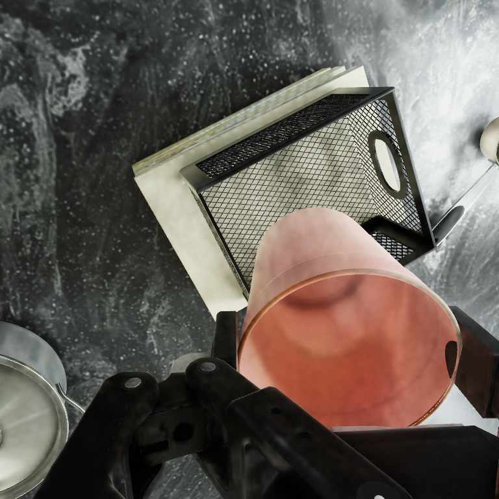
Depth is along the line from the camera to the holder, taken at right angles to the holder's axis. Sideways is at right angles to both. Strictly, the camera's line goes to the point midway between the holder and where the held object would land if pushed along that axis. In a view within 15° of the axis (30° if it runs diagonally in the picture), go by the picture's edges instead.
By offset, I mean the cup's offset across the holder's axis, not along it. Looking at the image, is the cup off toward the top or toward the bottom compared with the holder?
It's off toward the bottom of the image.
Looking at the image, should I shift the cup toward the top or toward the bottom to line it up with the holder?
Shift it toward the top of the image.
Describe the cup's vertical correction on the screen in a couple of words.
Move it up
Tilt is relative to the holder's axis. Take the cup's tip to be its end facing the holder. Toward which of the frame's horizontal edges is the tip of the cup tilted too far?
Toward the top edge
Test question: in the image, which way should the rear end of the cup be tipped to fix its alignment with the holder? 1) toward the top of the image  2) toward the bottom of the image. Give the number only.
1
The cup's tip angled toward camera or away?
away
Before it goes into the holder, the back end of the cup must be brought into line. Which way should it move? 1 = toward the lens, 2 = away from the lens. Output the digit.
2
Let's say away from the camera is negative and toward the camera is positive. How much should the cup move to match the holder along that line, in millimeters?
-4.0 mm
